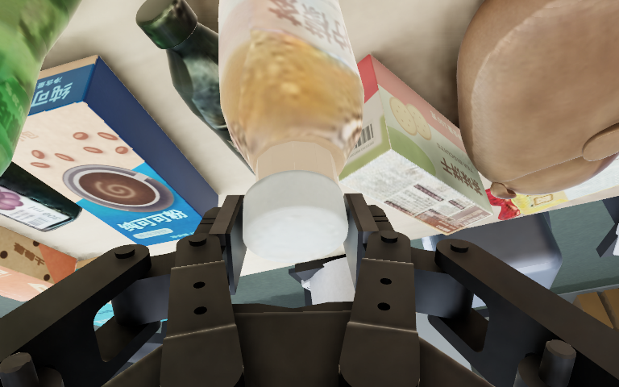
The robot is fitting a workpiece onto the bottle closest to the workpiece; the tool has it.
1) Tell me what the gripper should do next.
Tilt the workpiece's rear end 5 degrees away from the camera, pivoting on its leading end. Move the workpiece 2.0 mm right and 2.1 mm away from the camera. Then push it straight on.
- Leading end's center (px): (293, 201)
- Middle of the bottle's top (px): (297, 193)
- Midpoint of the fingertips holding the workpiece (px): (295, 222)
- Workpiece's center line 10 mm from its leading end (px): (295, 223)
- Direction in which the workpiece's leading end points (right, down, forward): [-0.09, -0.79, 0.61]
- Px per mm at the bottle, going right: 2.5
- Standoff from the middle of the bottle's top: 4.9 mm
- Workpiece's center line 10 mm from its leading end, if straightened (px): (294, 224)
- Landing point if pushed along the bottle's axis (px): (292, 191)
